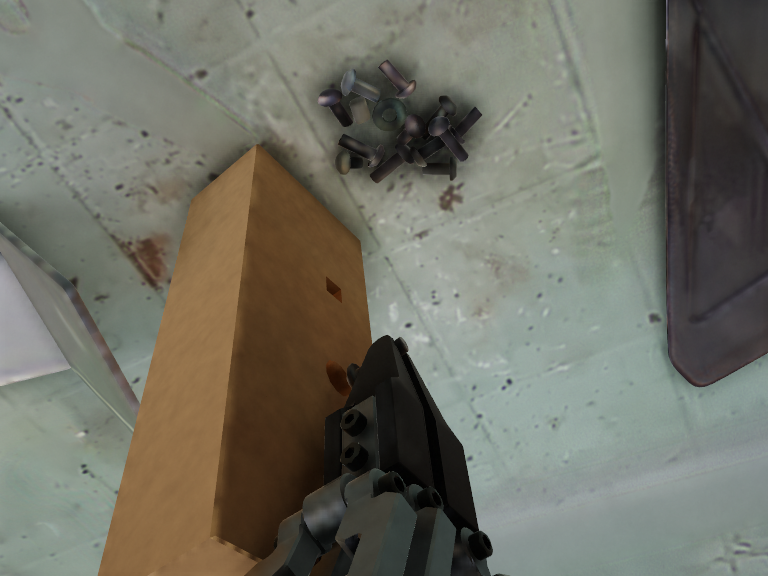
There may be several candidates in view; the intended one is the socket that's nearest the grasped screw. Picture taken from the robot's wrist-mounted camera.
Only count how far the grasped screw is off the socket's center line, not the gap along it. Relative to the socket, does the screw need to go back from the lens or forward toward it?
Back from the lens, 4.2 mm.

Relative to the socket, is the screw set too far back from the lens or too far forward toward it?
Too far forward toward the lens, 4.2 mm.

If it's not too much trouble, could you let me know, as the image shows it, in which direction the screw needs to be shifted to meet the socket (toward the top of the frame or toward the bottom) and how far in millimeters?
Toward the top of the frame, 3.1 mm
